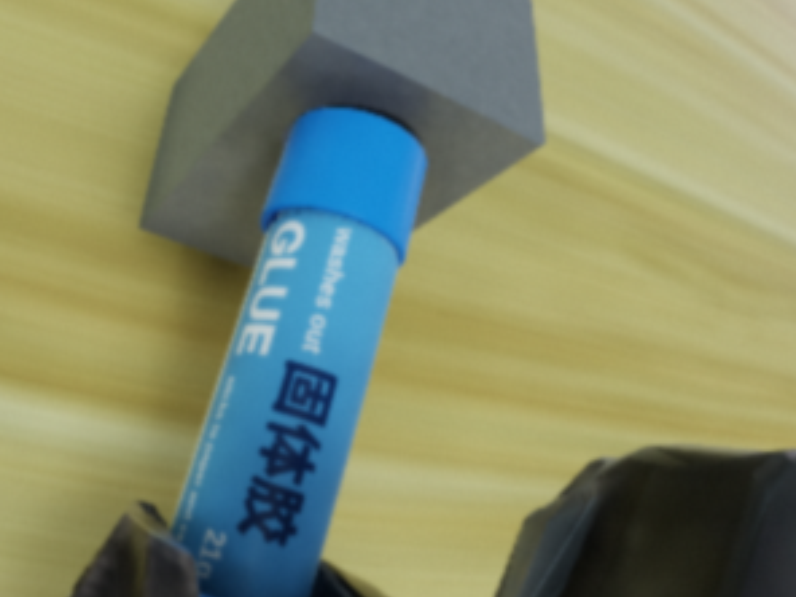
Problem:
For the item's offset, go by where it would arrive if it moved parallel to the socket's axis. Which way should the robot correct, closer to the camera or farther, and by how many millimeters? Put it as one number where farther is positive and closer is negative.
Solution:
+8.4 mm
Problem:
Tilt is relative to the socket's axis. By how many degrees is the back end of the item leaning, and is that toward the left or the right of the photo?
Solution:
10°, toward the left.
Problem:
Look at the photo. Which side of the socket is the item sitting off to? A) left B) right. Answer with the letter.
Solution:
B
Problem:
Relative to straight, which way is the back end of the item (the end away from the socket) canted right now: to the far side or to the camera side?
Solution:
Far side
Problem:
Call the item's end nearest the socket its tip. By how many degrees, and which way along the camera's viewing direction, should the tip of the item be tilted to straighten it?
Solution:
4° away from the camera
